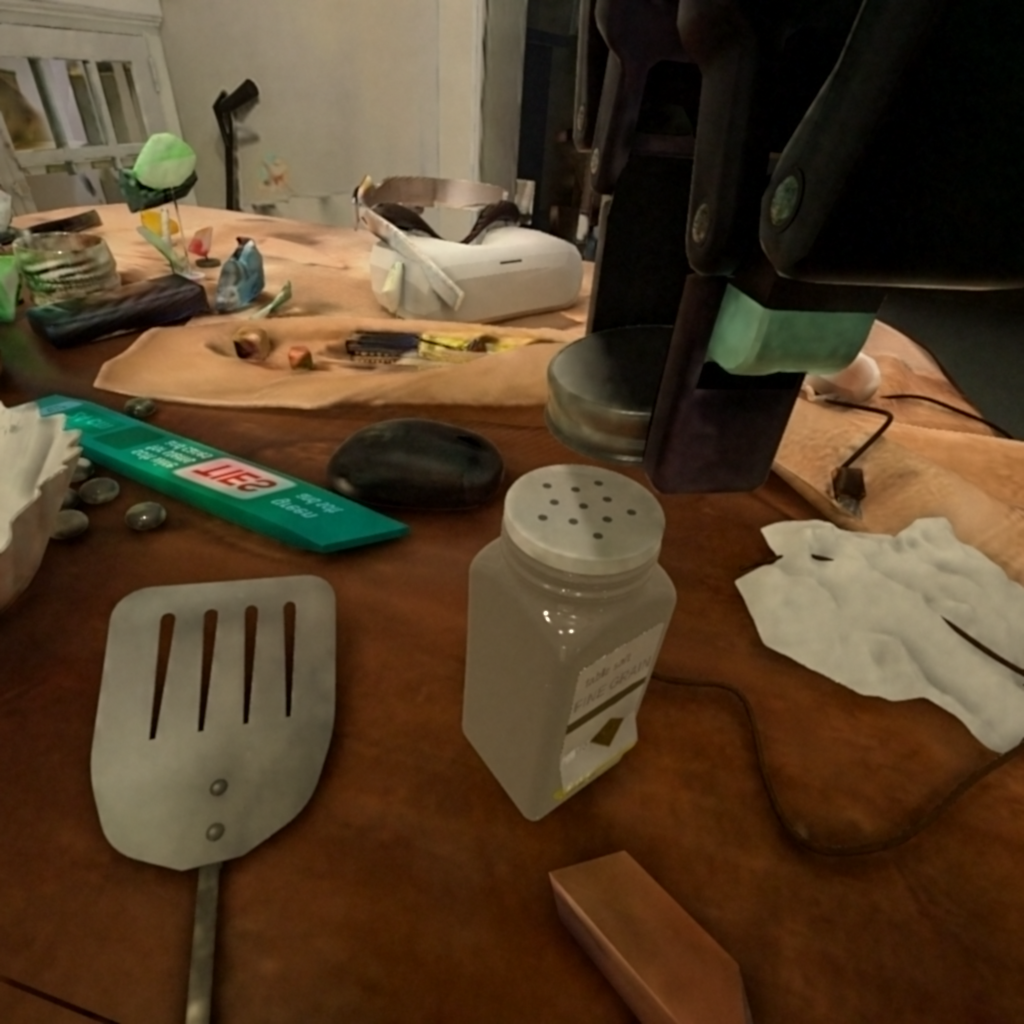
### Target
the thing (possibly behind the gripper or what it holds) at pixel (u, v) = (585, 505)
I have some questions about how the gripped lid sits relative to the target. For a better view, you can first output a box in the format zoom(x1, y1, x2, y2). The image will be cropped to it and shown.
zoom(500, 280, 870, 650)
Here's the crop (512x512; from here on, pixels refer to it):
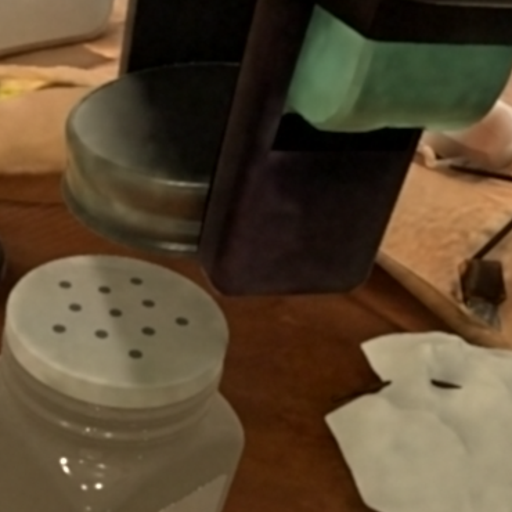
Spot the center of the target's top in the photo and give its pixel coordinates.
(117, 311)
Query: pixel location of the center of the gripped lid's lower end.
(205, 182)
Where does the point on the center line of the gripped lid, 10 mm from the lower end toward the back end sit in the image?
(210, 122)
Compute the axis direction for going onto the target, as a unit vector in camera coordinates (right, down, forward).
[-0.07, 0.80, 0.60]
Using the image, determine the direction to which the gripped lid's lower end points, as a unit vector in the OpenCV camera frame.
[0.08, 0.79, 0.61]
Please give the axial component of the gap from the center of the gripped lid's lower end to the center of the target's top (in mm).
27.0 mm
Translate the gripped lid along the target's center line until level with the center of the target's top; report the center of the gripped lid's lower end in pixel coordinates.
(174, 322)
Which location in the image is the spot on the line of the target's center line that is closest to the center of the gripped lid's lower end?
(142, 172)
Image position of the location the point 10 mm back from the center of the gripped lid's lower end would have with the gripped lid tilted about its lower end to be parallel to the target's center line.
(219, 122)
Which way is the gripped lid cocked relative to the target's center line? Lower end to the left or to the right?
Right
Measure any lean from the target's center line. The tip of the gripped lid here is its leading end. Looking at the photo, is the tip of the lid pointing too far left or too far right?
It's pointing too far right.
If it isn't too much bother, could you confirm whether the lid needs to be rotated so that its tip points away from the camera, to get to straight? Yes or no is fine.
No
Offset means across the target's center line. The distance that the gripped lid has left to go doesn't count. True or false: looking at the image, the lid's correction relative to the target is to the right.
False
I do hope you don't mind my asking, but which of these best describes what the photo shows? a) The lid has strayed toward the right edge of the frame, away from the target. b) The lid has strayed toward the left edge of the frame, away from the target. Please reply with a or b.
a
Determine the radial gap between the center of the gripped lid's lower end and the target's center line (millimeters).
9.9 mm
